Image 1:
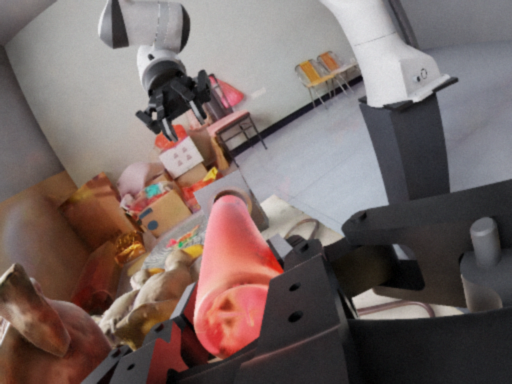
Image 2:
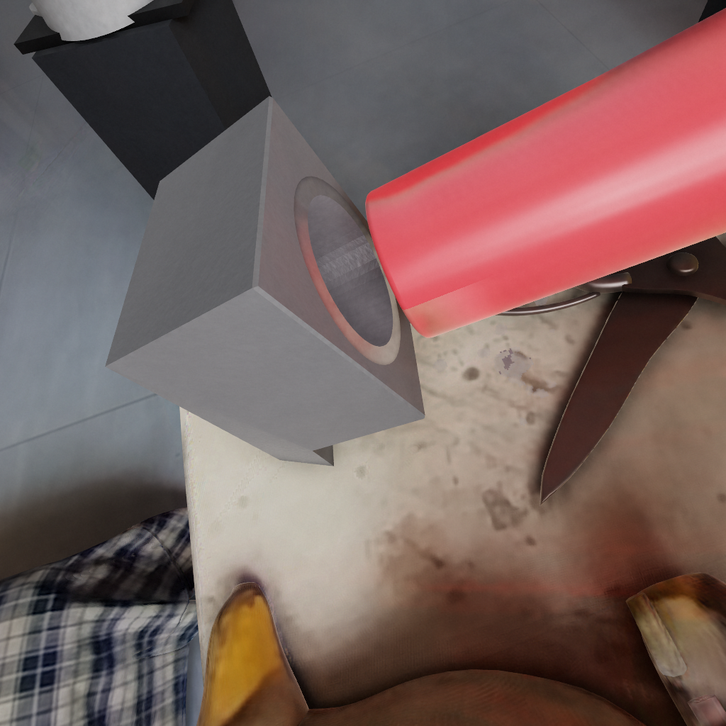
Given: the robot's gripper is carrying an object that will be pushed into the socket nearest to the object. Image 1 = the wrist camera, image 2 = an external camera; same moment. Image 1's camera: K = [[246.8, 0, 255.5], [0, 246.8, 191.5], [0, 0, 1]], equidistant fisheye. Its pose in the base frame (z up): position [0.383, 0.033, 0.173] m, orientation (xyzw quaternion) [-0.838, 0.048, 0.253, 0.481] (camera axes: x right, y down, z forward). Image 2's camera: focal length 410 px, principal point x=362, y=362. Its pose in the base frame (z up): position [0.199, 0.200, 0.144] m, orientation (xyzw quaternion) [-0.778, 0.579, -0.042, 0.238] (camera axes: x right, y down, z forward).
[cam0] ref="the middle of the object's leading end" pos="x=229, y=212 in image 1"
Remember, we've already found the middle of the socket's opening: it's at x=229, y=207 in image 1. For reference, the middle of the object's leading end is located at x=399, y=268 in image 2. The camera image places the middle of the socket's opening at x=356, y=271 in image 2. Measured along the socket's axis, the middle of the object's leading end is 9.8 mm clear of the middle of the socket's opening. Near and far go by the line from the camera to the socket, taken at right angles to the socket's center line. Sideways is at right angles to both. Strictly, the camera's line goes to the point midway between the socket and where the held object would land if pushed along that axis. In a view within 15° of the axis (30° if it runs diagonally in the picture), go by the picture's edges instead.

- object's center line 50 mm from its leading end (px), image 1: x=231, y=223
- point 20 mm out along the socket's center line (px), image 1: x=228, y=210
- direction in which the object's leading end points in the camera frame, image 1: [-0.14, -0.10, 0.99]
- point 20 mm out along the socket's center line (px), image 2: x=431, y=234
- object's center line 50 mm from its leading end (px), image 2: x=627, y=164
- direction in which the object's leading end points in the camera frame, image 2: [-0.88, 0.33, 0.34]
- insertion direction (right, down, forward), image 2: [-0.85, 0.32, 0.41]
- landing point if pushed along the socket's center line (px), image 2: x=364, y=284
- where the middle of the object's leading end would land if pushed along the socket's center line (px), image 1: x=229, y=211
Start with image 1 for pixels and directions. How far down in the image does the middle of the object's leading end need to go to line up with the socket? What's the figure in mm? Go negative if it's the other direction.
-4
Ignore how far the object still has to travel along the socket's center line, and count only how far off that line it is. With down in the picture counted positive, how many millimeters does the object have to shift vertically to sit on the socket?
-4 mm
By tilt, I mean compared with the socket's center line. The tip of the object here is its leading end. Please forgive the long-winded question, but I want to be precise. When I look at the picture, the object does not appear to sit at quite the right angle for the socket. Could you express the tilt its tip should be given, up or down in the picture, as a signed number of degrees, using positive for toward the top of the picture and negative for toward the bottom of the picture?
-2°
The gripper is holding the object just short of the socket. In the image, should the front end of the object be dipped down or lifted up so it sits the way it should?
down
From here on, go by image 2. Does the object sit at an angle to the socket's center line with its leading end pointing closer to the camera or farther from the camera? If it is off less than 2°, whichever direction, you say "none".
closer
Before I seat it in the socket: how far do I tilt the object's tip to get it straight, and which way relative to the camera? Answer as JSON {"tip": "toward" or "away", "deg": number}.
{"tip": "away", "deg": 4}
